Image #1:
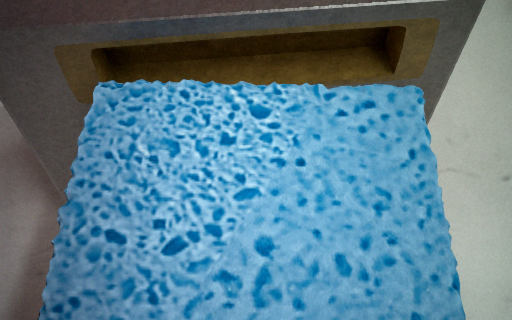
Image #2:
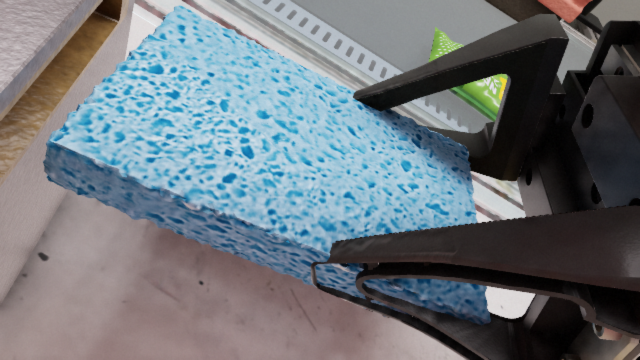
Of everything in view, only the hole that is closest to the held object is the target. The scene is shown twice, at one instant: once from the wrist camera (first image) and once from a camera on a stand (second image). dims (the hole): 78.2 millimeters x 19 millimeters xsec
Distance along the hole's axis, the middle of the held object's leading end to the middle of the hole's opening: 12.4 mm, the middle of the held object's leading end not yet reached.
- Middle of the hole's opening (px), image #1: (252, 62)
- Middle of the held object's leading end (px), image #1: (259, 100)
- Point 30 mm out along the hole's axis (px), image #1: (265, 162)
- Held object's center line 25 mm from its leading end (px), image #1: (257, 188)
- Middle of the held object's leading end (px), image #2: (119, 76)
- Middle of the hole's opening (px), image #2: (73, 60)
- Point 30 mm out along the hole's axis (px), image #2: (178, 100)
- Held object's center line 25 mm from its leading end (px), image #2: (200, 112)
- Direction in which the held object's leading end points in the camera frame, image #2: [-0.90, -0.40, -0.19]
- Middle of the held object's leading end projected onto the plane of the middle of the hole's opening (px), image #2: (74, 59)
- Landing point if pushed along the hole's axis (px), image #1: (254, 62)

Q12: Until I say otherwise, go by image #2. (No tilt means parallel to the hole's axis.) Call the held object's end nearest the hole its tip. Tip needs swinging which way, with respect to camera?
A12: Toward the camera.

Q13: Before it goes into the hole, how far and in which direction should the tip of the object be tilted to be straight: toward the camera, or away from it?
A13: 6° toward the camera

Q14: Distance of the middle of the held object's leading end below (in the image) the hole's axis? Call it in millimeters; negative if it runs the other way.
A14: -0.4

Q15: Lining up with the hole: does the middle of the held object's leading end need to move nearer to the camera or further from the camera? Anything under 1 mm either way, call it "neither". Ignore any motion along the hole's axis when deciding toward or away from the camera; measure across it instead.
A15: neither

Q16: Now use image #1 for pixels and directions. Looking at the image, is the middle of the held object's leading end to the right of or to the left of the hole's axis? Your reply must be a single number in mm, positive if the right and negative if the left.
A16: +0.5
